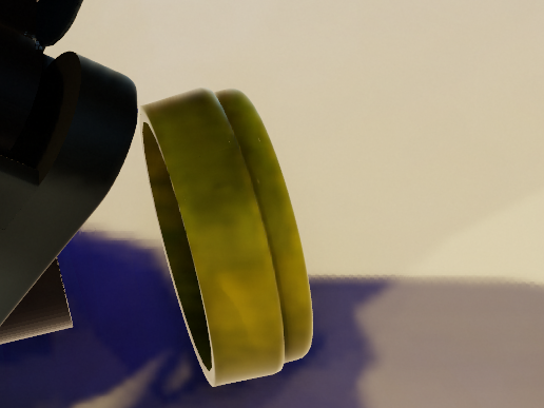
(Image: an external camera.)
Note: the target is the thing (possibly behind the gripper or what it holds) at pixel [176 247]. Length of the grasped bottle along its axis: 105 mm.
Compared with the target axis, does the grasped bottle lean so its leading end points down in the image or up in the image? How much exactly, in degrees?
Down, 1 degree
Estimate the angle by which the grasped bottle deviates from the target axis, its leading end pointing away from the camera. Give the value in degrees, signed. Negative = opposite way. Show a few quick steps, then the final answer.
If it were straight, the grasped bottle would be seen about 90° from end-on
It's seen about 90° from end-on
Its tail end leans 90 - 90 = 0°
So: 0
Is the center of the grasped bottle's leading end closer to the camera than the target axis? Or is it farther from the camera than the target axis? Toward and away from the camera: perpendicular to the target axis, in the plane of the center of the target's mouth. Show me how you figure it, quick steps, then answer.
Leading end at (48, 222), target at (176, 247)
Gap along the axis ≈ 15.5 mm
Pushed straight in, it lands at (154, 195)
Its miss has a component of 8.2 px farther from the camera
Scale that way ≈ 0.63 px/mm
Offset = 8.2 / 0.63 = 13.0 mm
So: Farther
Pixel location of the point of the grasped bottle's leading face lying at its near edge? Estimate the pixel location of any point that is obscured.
(47, 219)
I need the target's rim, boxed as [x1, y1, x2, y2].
[142, 122, 211, 370]
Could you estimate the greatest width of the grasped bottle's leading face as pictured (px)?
216 px
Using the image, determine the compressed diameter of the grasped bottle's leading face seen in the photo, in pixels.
4 px
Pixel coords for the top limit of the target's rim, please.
(143, 121)
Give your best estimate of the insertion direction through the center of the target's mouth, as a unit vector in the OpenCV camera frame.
[0.96, -0.25, 0.15]
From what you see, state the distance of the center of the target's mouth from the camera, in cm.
18.9 cm
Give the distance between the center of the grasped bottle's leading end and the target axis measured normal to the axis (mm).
15.0 mm
